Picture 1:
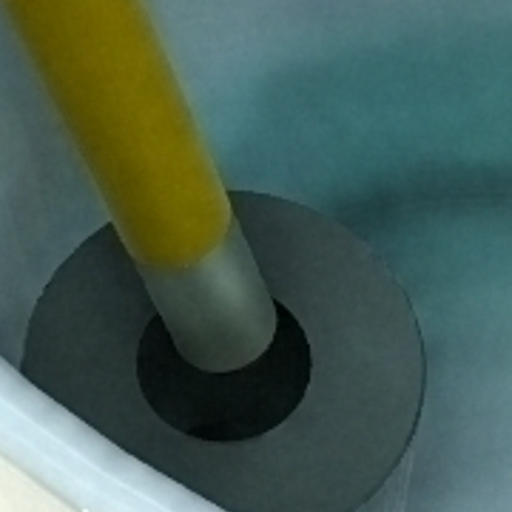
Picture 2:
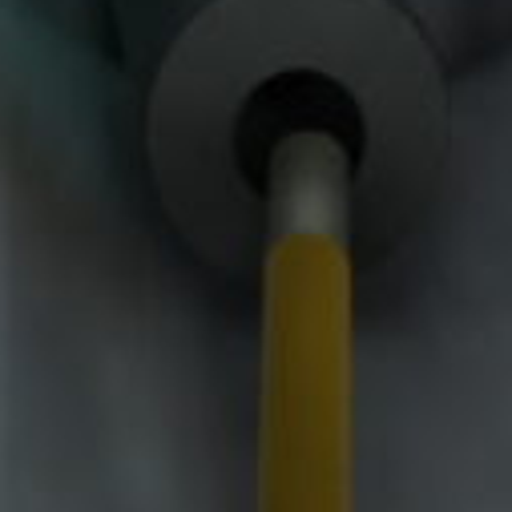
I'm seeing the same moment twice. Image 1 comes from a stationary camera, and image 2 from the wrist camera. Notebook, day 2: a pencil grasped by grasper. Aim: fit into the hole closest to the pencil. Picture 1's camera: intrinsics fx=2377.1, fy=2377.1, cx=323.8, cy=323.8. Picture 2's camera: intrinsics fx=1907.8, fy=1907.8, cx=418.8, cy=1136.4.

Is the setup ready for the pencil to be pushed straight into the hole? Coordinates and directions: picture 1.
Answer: Not yet. Swing the pencil's rear end 14 degrees right and 5 degrees toward the camera, pivoting on its leading end. Then slide it straight in.
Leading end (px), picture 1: (232, 341)
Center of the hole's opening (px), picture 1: (224, 362)
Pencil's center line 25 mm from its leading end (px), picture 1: (132, 127)
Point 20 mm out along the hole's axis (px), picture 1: (223, 219)
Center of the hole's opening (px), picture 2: (299, 140)
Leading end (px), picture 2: (309, 153)
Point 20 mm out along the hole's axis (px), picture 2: (332, 248)
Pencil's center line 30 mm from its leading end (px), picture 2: (305, 395)
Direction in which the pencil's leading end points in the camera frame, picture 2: [-0.02, -0.89, 0.45]
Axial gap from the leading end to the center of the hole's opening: 4 mm
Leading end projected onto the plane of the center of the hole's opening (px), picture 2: (303, 135)
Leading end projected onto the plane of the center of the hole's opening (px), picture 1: (232, 364)
